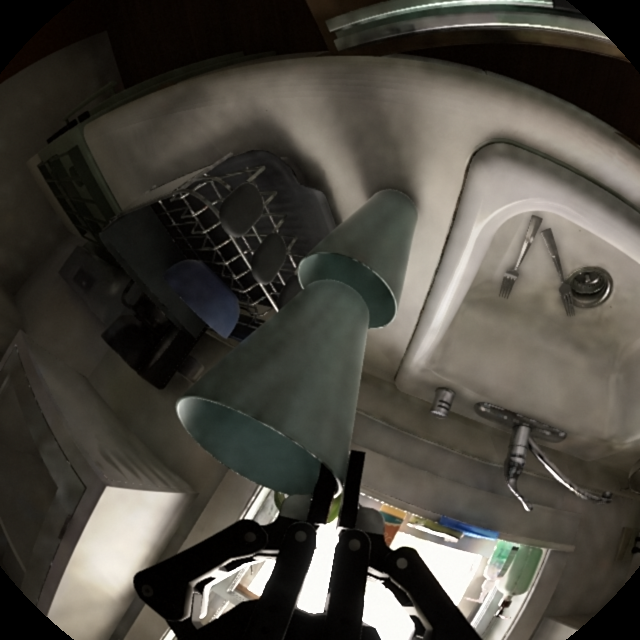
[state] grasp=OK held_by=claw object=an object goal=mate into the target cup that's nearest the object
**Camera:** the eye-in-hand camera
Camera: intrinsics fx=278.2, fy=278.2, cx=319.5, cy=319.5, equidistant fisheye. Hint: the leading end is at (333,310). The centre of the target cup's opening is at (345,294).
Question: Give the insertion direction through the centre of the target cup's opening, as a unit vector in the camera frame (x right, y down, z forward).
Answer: [0.47, -0.76, 0.46]

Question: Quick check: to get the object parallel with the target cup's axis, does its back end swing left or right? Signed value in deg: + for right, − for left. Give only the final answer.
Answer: -1.2

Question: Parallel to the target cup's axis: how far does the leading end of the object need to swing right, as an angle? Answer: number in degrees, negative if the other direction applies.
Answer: 1.2

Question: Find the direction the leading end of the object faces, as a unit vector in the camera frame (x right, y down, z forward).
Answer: [0.34, -0.56, 0.75]

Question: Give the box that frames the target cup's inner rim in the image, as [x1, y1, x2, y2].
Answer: [299, 252, 395, 327]

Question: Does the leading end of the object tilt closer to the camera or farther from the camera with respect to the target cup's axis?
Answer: Farther

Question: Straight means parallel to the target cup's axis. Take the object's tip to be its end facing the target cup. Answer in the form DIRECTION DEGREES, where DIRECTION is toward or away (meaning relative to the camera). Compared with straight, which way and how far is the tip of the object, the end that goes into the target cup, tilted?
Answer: away 21.8

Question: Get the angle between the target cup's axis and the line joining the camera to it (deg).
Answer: 55.6 deg

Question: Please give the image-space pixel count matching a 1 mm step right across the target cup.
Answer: 1.2

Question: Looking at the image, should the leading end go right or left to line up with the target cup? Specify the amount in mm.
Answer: Right, 1 mm

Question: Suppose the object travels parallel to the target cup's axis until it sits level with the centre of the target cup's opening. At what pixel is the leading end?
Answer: (344,293)

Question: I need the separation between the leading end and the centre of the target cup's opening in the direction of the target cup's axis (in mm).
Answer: 19 mm

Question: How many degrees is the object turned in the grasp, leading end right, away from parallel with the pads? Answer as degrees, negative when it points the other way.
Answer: 8.1

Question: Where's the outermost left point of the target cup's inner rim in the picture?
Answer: (299,267)

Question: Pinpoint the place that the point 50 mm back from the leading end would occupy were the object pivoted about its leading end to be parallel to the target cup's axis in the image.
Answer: (301,364)
